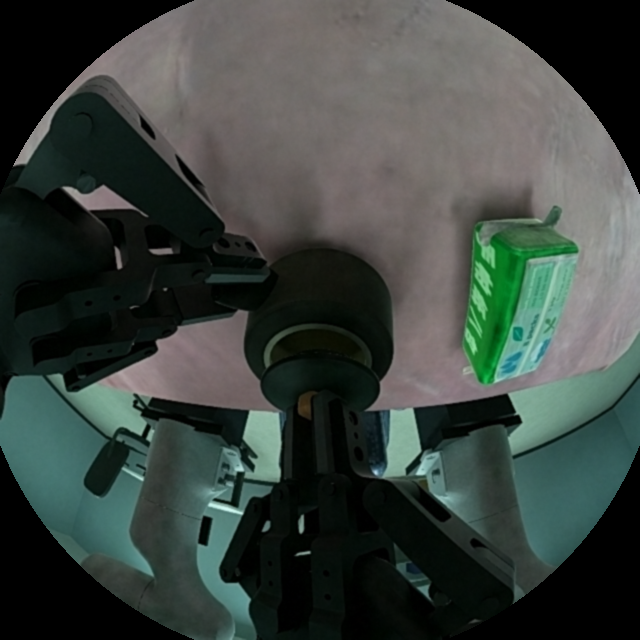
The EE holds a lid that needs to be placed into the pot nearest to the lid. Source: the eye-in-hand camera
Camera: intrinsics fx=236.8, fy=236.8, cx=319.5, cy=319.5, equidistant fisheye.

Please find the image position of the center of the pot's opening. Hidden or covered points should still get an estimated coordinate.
(317, 365)
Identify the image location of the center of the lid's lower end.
(320, 374)
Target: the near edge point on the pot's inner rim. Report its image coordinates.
(319, 328)
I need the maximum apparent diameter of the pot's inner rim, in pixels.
96
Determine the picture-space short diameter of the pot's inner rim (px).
64
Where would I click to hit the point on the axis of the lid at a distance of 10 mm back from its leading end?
(320, 390)
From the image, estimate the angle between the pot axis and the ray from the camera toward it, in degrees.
49.1
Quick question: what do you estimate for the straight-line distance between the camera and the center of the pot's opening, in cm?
13.2 cm
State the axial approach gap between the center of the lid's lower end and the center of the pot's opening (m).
0.0062
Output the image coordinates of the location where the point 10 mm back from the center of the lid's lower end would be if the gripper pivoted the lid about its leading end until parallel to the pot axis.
(319, 389)
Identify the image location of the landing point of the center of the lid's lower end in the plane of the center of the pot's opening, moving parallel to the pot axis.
(321, 365)
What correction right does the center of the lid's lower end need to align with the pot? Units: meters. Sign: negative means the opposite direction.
-0.0022
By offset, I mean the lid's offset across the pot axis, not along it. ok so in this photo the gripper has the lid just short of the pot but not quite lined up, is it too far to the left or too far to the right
too far to the right
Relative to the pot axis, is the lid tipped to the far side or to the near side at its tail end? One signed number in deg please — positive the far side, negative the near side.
3.0
